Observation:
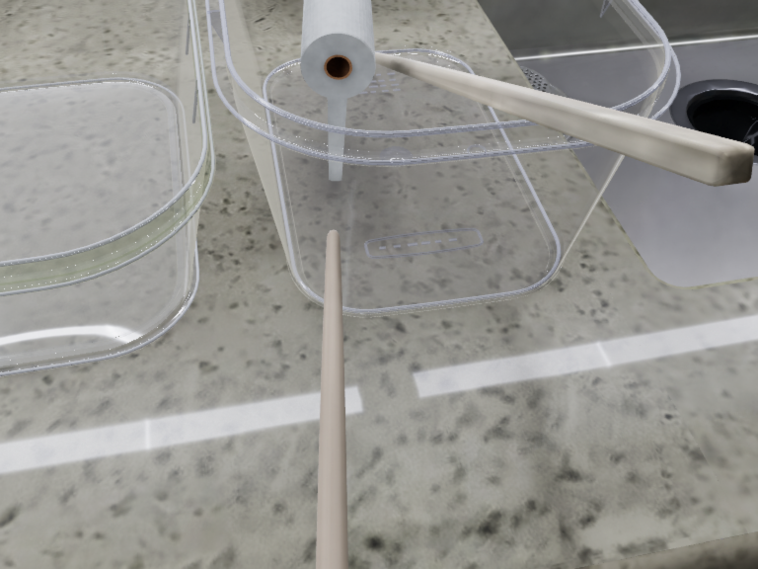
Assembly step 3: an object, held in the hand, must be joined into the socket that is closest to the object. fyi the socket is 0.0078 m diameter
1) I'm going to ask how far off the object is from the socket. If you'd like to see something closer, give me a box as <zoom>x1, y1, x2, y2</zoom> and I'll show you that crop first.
<zoom>180, 20, 510, 350</zoom>
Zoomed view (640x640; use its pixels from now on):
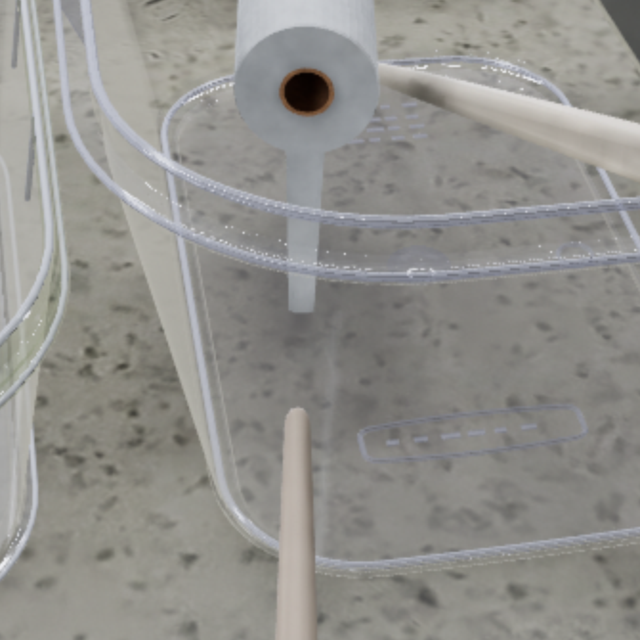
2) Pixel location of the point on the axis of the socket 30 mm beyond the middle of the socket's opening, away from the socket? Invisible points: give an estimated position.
(307, 195)
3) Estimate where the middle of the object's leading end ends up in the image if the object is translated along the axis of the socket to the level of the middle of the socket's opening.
(297, 103)
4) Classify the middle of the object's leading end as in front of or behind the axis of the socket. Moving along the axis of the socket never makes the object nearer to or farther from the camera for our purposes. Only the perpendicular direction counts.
Behind
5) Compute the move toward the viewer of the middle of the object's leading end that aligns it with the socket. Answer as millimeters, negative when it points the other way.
2.2
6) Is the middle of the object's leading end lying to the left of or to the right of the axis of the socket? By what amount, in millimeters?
Left, 1.6 mm
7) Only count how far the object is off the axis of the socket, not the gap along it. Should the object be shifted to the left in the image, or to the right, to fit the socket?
It should be shifted to the right.
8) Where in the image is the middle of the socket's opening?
(306, 92)
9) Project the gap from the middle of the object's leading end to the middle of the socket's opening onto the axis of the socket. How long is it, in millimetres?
77.4 mm
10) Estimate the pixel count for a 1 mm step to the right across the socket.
5.8
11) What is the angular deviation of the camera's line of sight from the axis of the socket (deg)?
31°
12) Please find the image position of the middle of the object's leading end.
(297, 412)
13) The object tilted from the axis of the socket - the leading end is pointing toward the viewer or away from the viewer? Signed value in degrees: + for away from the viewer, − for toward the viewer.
1
